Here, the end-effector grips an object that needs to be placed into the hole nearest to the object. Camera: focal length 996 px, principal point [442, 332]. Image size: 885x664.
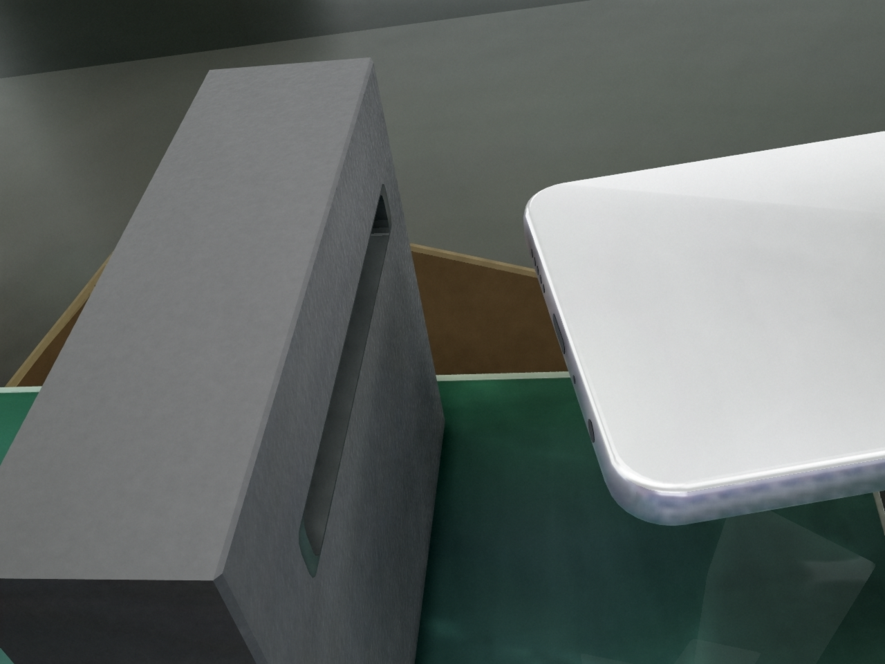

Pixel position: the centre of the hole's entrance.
[354, 349]
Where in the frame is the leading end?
[558, 335]
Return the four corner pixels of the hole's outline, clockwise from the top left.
[381, 190], [390, 230], [317, 563], [301, 522]
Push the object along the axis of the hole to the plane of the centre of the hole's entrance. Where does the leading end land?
[351, 341]
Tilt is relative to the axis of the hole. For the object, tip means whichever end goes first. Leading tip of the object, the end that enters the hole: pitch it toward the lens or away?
Away
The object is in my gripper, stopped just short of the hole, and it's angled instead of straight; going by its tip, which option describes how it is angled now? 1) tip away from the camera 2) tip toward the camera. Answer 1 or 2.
2
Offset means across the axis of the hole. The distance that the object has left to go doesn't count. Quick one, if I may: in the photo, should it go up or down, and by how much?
Down, 1.3 mm
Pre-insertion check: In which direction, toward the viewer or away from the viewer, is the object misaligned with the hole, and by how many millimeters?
Toward the viewer, 1.7 mm
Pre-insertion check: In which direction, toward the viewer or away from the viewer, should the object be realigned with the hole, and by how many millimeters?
Away from the viewer, 1.7 mm
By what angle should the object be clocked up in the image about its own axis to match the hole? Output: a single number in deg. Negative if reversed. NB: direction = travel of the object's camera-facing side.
-2
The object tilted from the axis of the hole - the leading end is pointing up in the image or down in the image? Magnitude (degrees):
8 degrees down
